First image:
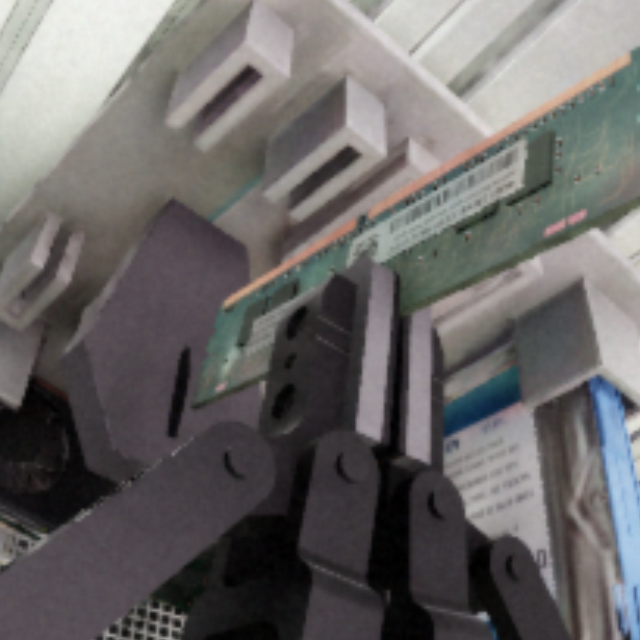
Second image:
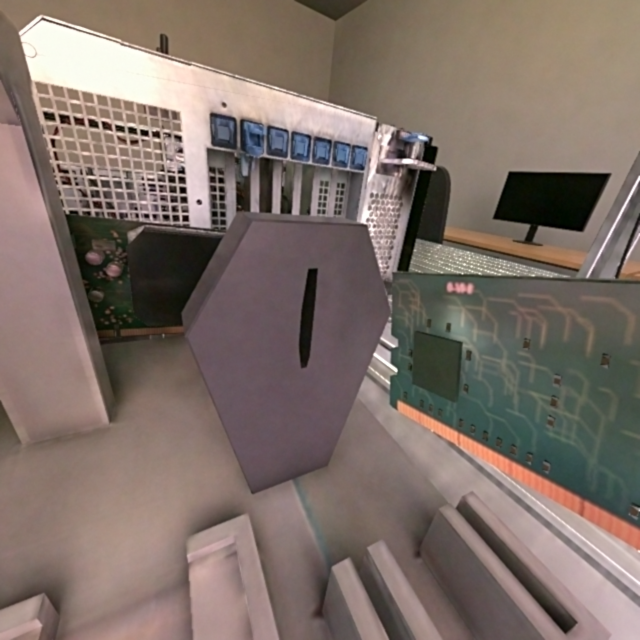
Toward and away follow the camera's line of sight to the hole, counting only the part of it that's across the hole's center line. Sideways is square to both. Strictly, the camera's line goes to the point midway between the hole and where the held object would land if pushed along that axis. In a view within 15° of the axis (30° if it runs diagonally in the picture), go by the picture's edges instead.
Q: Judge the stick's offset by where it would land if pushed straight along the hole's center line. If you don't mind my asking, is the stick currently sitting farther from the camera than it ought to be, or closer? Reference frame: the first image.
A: closer

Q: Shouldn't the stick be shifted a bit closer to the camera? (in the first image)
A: No

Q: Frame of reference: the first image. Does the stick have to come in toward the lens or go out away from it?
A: out

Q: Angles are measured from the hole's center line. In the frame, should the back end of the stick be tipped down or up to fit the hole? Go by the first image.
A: up

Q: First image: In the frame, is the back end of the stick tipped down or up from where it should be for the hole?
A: down

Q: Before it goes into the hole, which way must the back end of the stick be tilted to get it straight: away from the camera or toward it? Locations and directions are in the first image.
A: The back end must be tilted 15° away from the camera.

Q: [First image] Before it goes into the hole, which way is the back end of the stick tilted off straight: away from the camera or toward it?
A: The back end is tilted 15° toward the camera.

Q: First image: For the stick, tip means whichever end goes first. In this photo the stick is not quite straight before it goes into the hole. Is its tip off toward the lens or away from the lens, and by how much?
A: Away from the lens, 15°
